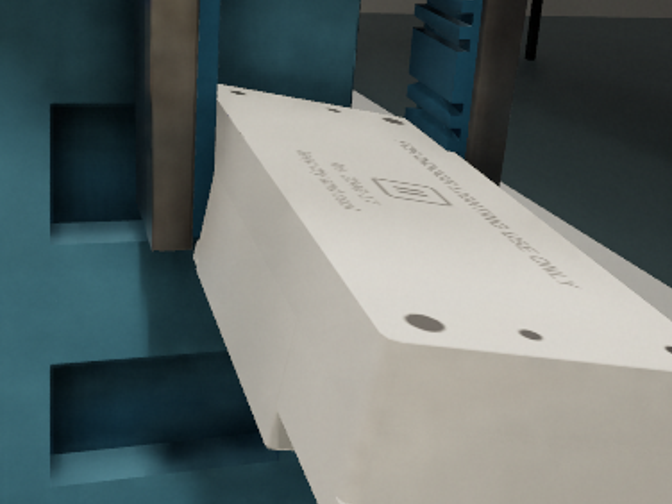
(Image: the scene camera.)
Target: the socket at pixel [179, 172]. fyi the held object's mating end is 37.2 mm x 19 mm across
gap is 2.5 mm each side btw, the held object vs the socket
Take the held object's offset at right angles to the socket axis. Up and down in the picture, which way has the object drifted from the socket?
Up

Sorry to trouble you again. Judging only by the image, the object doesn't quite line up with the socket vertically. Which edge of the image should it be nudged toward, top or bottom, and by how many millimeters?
Bottom, 2.3 mm

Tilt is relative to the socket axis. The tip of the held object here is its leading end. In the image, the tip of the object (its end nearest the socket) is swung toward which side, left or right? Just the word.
right

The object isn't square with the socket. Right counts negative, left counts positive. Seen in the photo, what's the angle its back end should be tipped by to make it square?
-3.3°

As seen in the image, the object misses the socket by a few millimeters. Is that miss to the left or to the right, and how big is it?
To the right, 20.0 mm

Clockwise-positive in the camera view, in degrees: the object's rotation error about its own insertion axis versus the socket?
9.4°

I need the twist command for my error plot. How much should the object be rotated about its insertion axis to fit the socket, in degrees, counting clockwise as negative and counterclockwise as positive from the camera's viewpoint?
9.4°

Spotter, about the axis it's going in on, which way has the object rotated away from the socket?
Clockwise

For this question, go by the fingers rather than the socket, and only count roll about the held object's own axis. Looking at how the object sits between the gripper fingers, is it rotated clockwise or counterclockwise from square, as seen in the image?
Clockwise

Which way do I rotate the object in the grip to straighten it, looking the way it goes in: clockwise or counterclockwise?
counterclockwise

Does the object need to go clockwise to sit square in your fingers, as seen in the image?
No
